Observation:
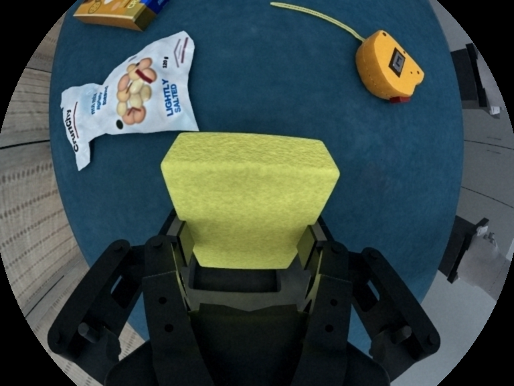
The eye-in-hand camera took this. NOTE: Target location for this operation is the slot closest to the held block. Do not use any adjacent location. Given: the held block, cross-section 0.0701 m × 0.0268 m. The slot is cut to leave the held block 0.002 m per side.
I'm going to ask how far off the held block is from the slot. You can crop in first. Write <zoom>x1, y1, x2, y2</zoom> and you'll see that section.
<zoom>120, 110, 370, 360</zoom>
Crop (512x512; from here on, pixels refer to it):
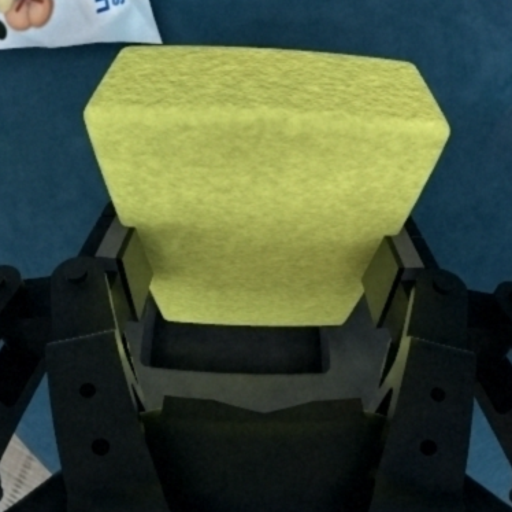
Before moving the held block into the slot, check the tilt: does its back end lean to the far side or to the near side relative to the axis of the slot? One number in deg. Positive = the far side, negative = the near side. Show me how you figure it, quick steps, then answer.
Leading end at [254, 296]
50 mm back along its center line: [259, 222]
If it were straight, that would be at [260, 228]
The difference has a component of 6.0 px to the far side
At about 2.95 px/mm, that's 6.0 / 2.95 = 2.0 mm
Its back end leans asin(2.0 / 50) = 2° that way, so its leading end points to the near side
Answer: +2
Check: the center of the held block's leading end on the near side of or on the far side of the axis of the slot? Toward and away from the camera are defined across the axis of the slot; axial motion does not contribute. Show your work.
Leading end at [254, 296], slot at [235, 336]
Gap along the axis ≈ 6.7 mm
Pushed straight in, it lands at [254, 302]
Its miss has a component of 34.3 px to the far side
Scale that way ≈ 2.31 px/mm
Offset = 34.3 / 2.31 = 14.8 mm
Answer: far side
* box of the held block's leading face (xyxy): [164, 263, 344, 325]
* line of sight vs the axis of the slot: 16°
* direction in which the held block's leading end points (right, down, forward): [-0.09, 0.69, 0.71]
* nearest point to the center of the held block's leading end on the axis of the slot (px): [234, 331]
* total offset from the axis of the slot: 16.6 mm
